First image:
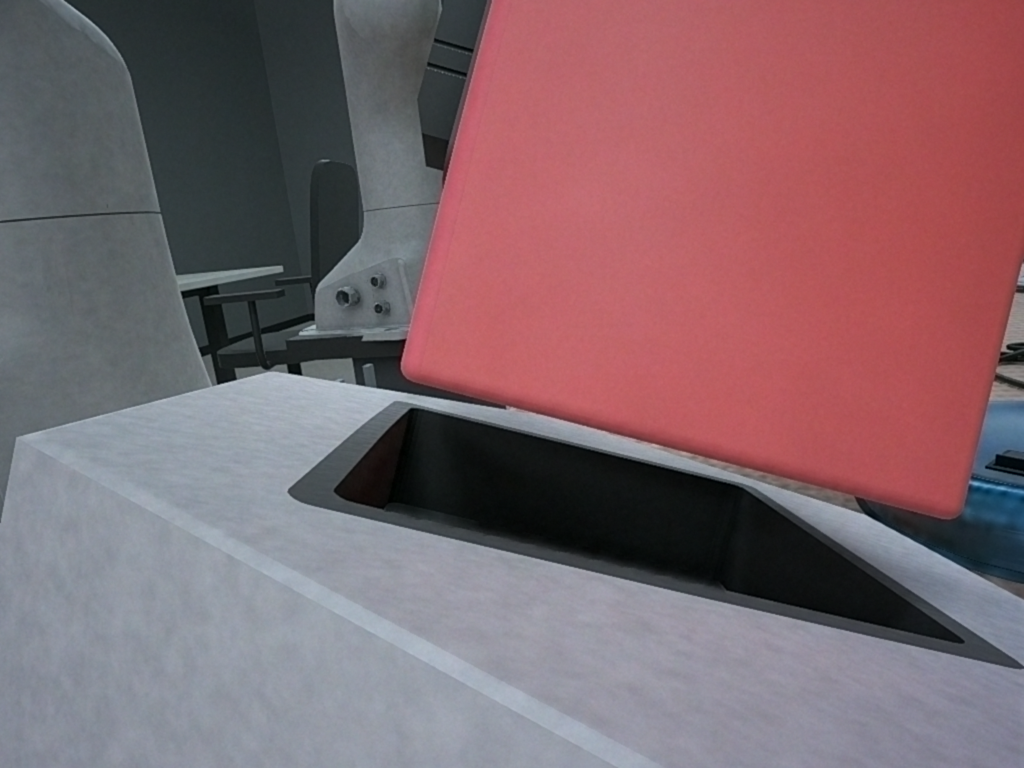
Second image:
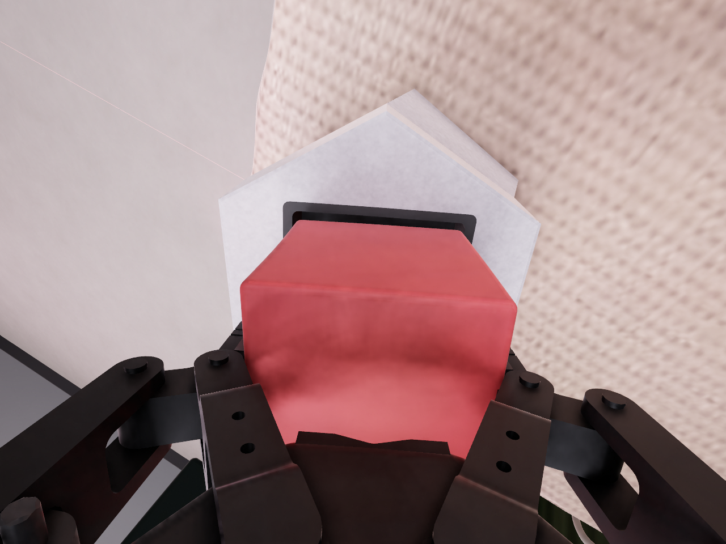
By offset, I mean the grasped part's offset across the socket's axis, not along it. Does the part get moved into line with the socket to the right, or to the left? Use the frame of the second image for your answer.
left
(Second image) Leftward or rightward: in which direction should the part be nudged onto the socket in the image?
Leftward
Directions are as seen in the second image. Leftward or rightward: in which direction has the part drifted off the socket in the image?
Rightward
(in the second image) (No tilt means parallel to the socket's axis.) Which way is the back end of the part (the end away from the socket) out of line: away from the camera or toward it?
Toward it
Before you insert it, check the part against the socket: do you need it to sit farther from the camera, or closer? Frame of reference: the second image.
Farther
